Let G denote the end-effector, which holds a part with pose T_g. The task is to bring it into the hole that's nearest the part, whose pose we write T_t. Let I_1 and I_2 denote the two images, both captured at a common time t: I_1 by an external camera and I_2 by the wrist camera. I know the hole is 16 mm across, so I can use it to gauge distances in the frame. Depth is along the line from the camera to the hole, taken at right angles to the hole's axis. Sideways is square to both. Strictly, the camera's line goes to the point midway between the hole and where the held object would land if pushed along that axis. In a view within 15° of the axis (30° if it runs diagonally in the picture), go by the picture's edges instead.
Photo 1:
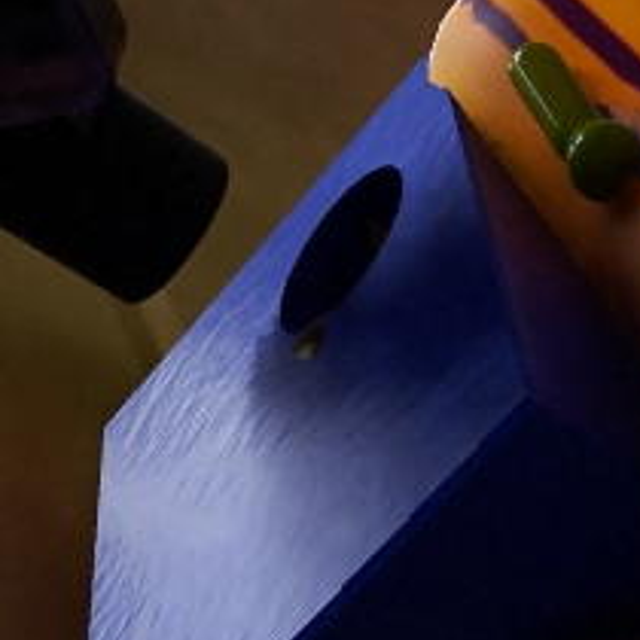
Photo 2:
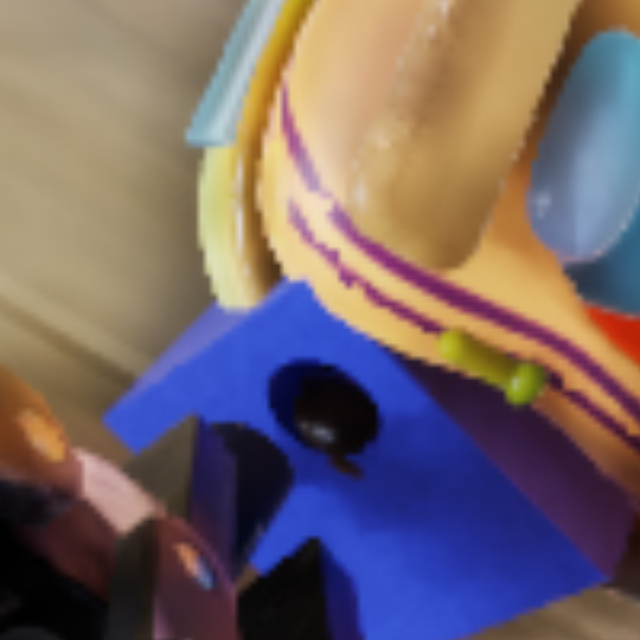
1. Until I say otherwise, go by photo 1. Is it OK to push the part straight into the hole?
No. Move the part 0.0060 m up in the image and 0.0052 m toward the camera. Then slide it straight in.
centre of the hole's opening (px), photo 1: (339, 248)
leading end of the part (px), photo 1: (179, 232)
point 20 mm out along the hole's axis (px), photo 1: (97, 82)
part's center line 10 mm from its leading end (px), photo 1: (53, 150)
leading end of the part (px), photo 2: (245, 462)
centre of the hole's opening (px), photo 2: (323, 409)
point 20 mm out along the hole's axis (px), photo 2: (257, 515)
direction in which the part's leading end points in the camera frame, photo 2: [0.46, -0.53, 0.71]
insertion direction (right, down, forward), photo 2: [0.46, -0.53, 0.71]
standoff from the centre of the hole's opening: 0.0090 m
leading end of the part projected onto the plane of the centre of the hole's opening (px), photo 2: (274, 417)
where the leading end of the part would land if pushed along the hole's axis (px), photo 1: (282, 297)
